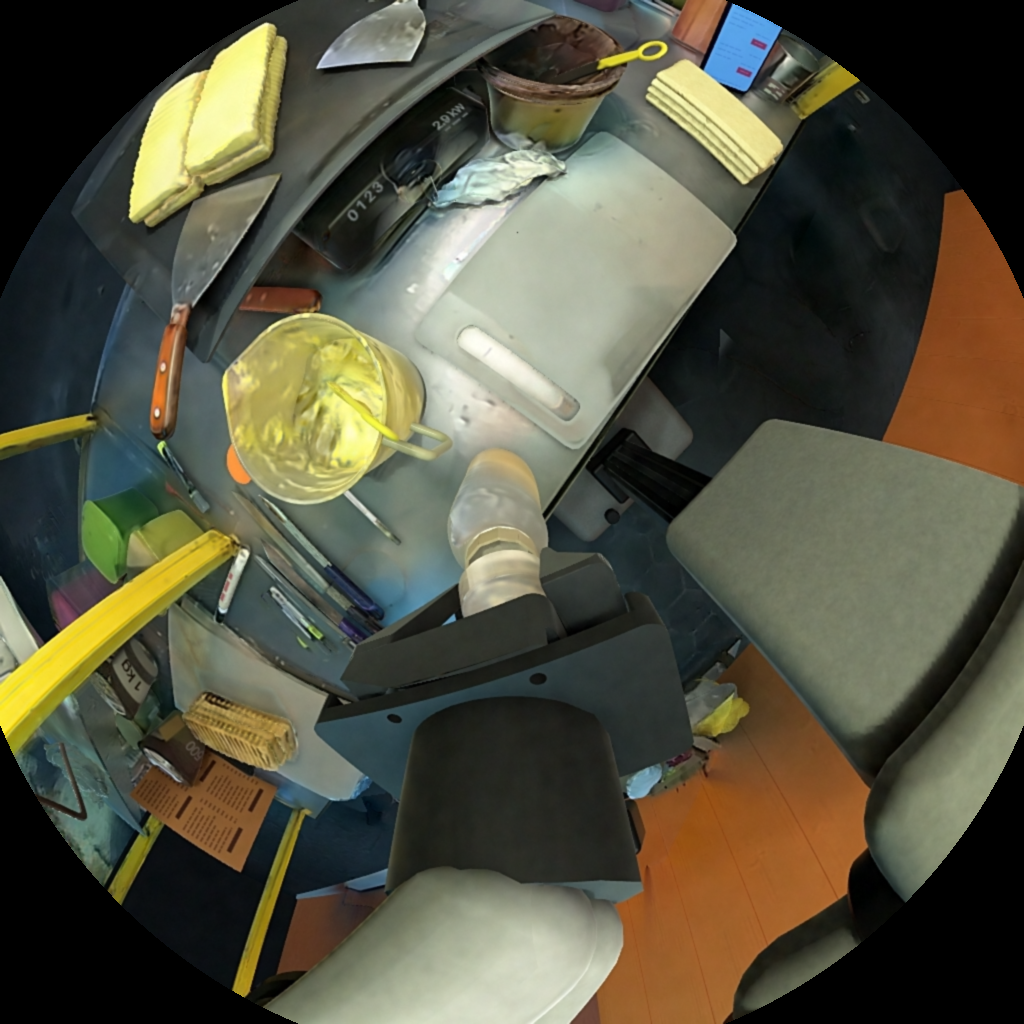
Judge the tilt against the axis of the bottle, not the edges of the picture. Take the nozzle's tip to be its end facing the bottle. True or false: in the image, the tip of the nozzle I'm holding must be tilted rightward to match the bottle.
True
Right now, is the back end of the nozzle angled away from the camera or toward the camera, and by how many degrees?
Away from the camera, 19 degrees
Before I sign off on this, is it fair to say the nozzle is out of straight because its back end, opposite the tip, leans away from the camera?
Yes
